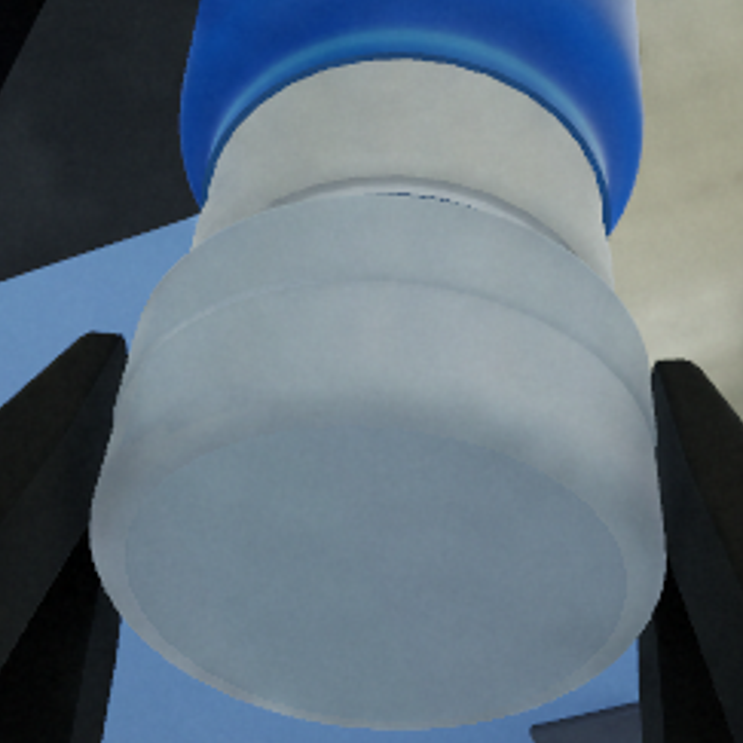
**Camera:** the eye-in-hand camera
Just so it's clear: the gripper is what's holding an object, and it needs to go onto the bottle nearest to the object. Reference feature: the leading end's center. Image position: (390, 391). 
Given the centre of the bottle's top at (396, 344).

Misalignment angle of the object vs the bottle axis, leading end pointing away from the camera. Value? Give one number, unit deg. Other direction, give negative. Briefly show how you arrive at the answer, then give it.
If it were straight, the object would be seen about 45° from end-on
It's seen about 46° from end-on
Its rear end leans 46 - 45 = 1° away from the camera, so its leading end points toward the camera
Final answer: -1
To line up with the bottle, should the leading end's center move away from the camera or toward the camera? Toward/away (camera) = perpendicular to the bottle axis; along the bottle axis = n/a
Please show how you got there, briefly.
Leading end at (390, 391), bottle at (396, 344)
Gap along the axis ≈ 2.7 mm
Pushed straight on, it lands at (391, 367)
Its miss has a component of 23.8 px away from the camera
Scale that way ≈ 8.97 px/mm
Offset = 23.8 / 8.97 = 2.7 mm
Final answer: Toward
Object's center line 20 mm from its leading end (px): (374, 592)
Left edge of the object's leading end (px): (134, 367)
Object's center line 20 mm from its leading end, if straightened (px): (377, 589)
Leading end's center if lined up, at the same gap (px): (395, 367)
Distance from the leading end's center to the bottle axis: 2.7 mm
